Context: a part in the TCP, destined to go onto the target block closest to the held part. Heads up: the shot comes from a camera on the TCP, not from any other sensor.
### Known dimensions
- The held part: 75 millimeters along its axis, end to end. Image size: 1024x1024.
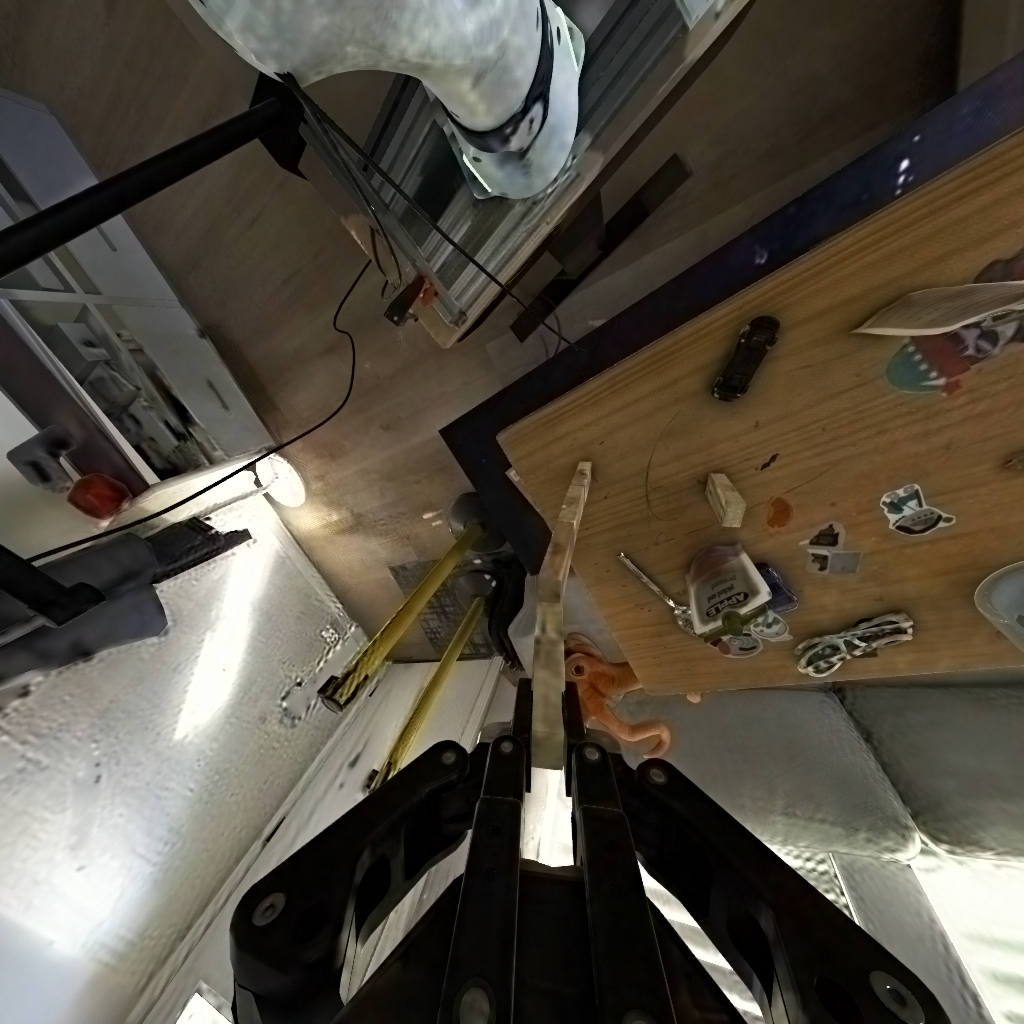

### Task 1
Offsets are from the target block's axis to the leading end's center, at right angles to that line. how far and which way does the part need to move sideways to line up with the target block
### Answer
4 mm left
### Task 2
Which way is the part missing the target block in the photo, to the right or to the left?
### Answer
It's missing it to the right.
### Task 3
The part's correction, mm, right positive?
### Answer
-4 mm
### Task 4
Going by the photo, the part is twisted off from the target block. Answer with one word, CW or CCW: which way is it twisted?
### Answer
CW
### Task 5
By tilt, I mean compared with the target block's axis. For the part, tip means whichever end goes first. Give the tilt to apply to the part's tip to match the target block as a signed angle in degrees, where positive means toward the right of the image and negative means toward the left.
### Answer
+9.5°
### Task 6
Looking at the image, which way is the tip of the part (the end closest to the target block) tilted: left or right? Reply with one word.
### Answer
left
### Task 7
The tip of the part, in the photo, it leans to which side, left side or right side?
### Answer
left
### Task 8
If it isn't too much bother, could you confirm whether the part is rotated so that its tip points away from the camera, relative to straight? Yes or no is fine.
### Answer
Yes
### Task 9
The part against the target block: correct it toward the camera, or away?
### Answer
toward the camera
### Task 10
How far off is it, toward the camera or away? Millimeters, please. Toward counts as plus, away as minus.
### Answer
-2 mm
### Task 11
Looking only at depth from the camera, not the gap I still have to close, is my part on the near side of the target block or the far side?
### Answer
It's on the far side.
